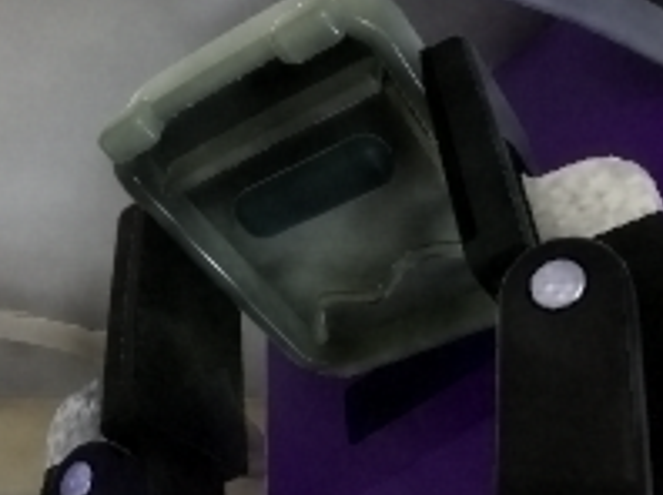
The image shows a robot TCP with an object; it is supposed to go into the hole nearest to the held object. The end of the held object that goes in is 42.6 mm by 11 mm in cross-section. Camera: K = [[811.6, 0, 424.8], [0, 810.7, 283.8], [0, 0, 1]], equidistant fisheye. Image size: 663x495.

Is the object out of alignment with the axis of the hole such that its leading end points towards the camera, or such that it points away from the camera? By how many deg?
Away, 3°

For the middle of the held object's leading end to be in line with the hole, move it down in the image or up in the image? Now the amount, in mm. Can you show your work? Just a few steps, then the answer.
Leading end at (436, 325), hole at (442, 356)
Gap along the axis ≈ 3.2 mm
Pushed straight in, it lands at (449, 334)
Its miss has a component of 21.7 px up in the image
Scale that way ≈ 6.24 px/mm
Offset = 21.7 / 6.24 = 3.5 mm
Answer: Down, 3.5 mm

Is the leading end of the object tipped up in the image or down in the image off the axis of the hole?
Down

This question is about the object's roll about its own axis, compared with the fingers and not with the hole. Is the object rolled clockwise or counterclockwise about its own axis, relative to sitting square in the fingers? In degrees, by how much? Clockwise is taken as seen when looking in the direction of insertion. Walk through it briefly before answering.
Across its leading end, its midline runs from (346, 358) to (533, 288)
Square in the fingers, that would run from (346, 365) to (532, 281)
So it's rolled about 5° clockwise
Answer: Clockwise, 5°

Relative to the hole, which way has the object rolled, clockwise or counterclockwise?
Clockwise

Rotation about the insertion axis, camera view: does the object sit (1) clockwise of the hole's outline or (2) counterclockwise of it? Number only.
1
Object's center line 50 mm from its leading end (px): (248, 84)
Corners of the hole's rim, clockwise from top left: (343, 390), (544, 255), (564, 312), (348, 448)
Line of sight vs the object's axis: 49°
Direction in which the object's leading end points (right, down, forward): [0.48, 0.63, 0.61]
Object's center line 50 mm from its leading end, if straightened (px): (182, 148)
